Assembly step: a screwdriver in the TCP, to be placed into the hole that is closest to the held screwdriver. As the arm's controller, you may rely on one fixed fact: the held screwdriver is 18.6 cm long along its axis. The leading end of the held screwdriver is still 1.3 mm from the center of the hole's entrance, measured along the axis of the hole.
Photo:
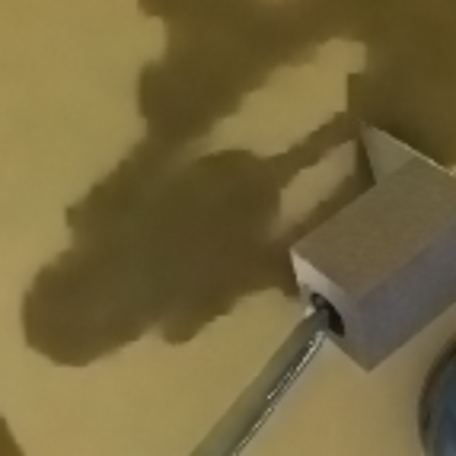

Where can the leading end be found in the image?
(327, 311)
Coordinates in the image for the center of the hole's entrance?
(327, 314)
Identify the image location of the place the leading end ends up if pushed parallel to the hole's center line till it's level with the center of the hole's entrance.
(332, 307)
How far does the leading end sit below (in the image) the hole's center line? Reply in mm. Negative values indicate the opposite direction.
-0.5
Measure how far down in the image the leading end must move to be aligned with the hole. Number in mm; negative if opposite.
+0.5
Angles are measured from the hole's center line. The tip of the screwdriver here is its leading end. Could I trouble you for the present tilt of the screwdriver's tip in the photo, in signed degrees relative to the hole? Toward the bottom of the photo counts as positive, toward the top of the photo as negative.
-14°
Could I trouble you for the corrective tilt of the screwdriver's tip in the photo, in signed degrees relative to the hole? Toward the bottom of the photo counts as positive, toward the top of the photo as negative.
+14°
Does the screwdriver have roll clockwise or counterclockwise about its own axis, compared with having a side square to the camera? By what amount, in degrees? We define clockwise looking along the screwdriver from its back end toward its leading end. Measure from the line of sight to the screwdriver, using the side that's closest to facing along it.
Can't tell exactly from this view: probably between 26 deg counterclockwise and 73 deg counterclockwise. I'd look again from closer, or from another side.
